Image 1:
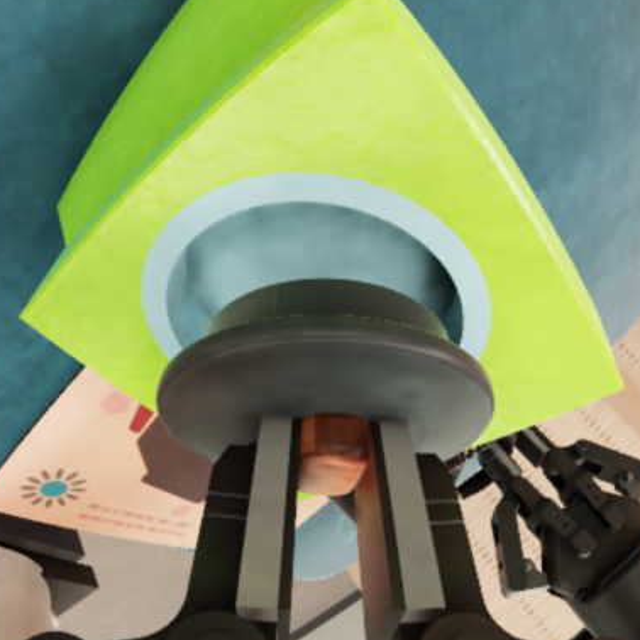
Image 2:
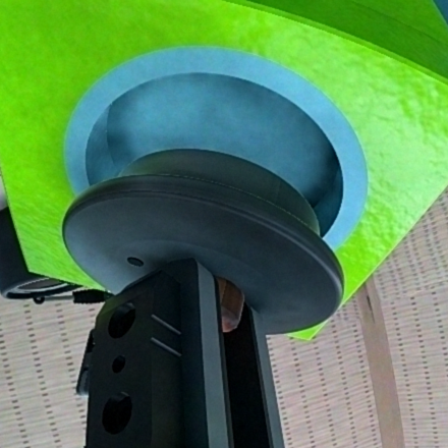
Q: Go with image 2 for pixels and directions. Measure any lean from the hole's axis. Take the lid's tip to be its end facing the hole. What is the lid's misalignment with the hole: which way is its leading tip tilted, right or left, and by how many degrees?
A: Right, 3 degrees

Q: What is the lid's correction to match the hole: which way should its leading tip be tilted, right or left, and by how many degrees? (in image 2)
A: Left, 3 degrees

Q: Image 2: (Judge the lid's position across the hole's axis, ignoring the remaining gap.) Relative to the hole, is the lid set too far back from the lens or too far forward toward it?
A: Too far back from the lens, 2.4 mm.

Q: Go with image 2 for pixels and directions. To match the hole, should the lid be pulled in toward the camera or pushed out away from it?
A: Pulled in

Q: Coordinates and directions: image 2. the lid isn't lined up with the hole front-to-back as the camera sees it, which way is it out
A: back, away from the camera

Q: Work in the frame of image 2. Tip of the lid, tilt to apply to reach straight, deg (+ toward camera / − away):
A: -10°

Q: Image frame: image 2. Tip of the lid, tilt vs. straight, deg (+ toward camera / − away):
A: 10°

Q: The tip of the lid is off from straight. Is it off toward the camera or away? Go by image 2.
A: toward

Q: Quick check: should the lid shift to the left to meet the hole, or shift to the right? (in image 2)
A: It should shift to the left.
